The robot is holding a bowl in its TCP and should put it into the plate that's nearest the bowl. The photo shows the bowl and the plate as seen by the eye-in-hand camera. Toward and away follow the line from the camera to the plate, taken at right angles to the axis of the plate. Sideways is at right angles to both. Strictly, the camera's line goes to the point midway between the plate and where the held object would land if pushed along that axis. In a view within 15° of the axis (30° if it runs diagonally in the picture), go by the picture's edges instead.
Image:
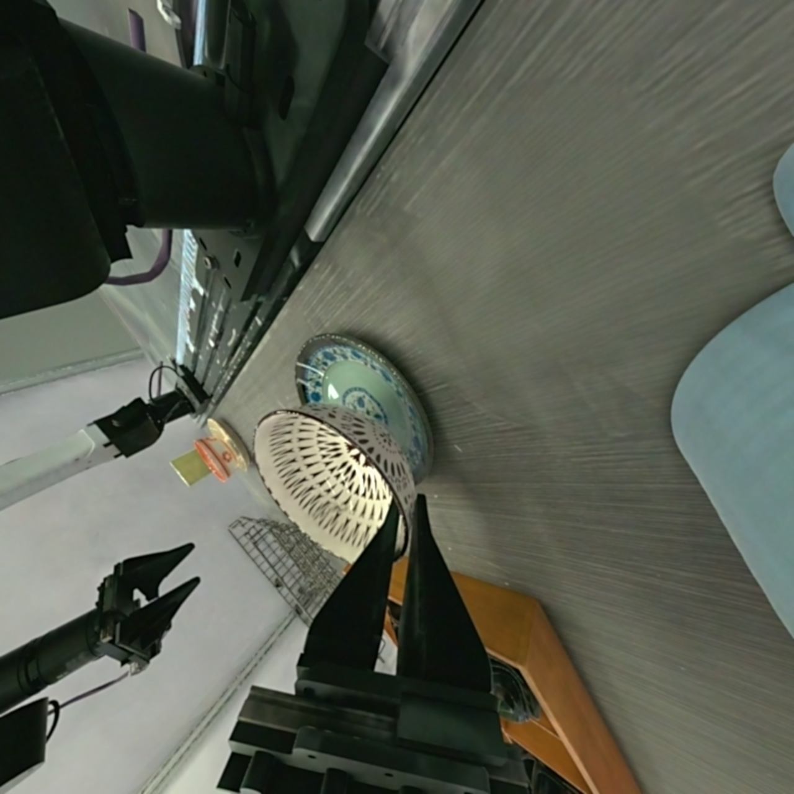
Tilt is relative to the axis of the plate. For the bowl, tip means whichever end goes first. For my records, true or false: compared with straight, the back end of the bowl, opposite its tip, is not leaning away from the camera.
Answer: True
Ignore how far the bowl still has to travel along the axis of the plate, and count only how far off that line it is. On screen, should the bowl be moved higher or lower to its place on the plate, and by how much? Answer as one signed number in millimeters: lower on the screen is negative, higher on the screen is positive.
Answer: +24 mm
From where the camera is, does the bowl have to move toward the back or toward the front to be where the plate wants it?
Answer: back
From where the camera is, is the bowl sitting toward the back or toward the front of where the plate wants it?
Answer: front
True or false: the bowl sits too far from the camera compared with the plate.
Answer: False
